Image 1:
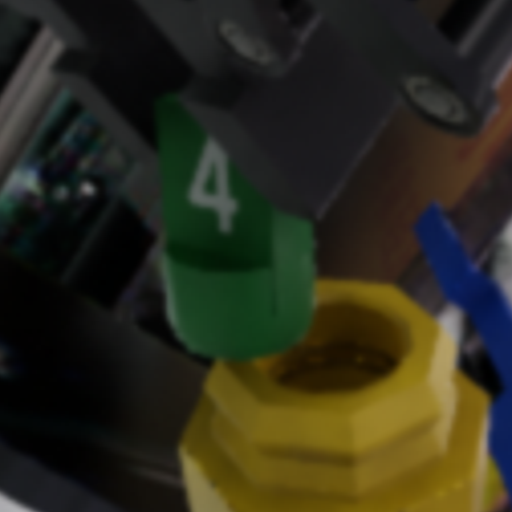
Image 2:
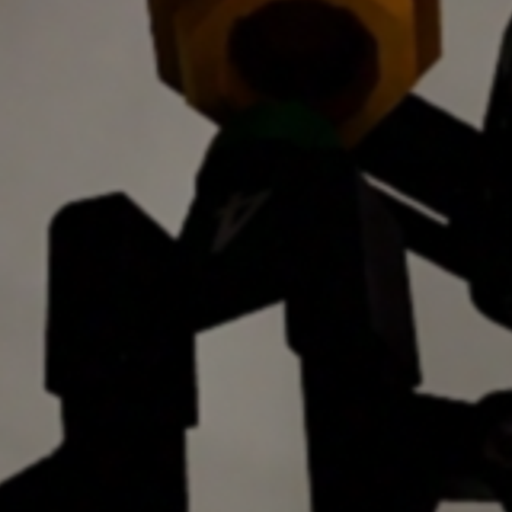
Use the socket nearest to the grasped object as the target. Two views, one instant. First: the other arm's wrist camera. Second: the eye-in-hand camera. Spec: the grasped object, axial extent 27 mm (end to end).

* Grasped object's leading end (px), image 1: (243, 332)
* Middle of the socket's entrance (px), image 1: (330, 340)
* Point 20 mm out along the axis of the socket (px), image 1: (319, 191)
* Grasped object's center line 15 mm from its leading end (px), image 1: (235, 207)
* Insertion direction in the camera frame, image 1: [0.08, 0.80, 0.60]
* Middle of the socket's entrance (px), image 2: (297, 66)
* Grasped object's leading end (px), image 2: (281, 155)
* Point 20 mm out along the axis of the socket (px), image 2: (302, 165)
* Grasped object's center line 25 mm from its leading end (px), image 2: (245, 272)
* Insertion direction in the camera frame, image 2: [-0.04, -0.44, 0.90]
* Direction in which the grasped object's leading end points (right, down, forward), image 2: [0.11, -0.33, 0.94]
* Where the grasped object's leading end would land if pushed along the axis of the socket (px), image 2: (280, 137)
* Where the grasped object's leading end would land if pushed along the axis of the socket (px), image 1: (247, 358)
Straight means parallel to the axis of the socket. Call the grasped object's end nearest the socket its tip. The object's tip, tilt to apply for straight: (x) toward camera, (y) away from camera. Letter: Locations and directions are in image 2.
x
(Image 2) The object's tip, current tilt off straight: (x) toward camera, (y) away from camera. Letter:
y
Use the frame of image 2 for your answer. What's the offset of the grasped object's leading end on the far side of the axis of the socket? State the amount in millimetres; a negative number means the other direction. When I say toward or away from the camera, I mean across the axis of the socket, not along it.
10
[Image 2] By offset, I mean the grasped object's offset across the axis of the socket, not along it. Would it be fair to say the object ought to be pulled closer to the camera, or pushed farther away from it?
pulled
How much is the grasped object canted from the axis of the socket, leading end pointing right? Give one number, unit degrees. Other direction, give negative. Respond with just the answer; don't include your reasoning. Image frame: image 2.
8.6
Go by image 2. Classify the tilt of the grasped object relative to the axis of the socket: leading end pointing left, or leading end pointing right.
Right
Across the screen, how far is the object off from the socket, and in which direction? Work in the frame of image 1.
10 mm to the left
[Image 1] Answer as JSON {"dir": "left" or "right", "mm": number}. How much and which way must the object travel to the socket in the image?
{"dir": "right", "mm": 10}
